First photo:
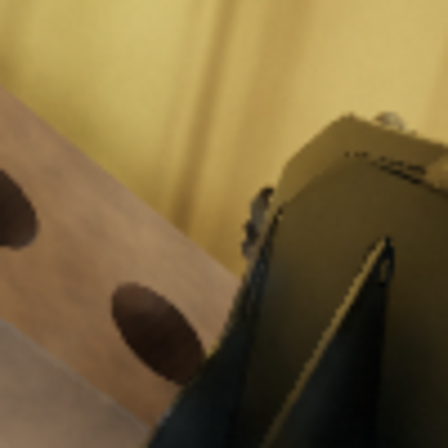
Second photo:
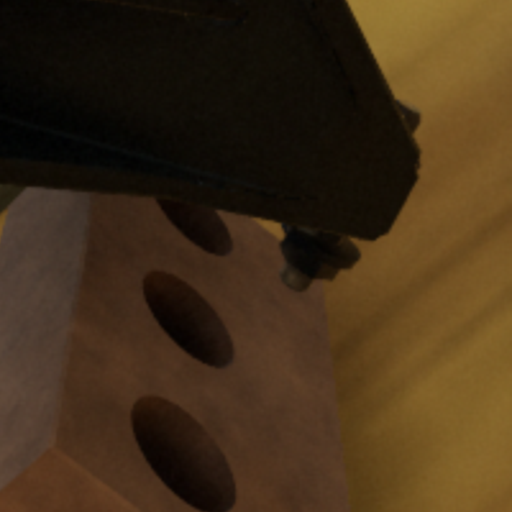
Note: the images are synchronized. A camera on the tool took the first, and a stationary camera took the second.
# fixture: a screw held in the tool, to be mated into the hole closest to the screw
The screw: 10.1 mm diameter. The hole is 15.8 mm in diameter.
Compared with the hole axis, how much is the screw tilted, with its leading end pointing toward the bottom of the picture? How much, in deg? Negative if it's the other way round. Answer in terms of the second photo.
+14
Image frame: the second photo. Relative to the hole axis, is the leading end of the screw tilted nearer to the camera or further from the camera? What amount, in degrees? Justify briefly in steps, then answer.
If it were straight, the screw would be seen about 68° from end-on
It's seen about 68° from end-on
Its rear end leans 68 - 68 = 0°
=> 0 deg
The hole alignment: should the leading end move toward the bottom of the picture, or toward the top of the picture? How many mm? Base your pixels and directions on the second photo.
5.1 mm up
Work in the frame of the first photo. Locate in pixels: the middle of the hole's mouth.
(160, 333)
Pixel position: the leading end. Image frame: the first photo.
(252, 254)
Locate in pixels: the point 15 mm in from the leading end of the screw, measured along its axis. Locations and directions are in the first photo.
(327, 185)
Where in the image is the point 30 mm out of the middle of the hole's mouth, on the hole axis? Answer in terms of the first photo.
(329, 177)
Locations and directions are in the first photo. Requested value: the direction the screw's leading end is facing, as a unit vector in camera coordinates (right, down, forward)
[-0.61, 0.60, 0.52]
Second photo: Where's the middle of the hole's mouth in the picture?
(188, 318)
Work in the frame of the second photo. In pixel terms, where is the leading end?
(291, 283)
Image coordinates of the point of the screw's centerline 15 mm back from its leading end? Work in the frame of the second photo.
(354, 189)
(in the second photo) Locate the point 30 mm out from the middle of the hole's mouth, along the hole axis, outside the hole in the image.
(354, 172)
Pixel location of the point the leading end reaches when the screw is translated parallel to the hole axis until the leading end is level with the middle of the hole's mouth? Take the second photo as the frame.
(215, 348)
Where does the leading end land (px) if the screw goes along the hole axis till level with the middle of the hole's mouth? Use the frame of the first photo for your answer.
(177, 323)
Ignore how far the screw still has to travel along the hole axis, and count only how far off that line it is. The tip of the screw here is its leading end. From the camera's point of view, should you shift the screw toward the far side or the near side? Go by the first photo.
The near side
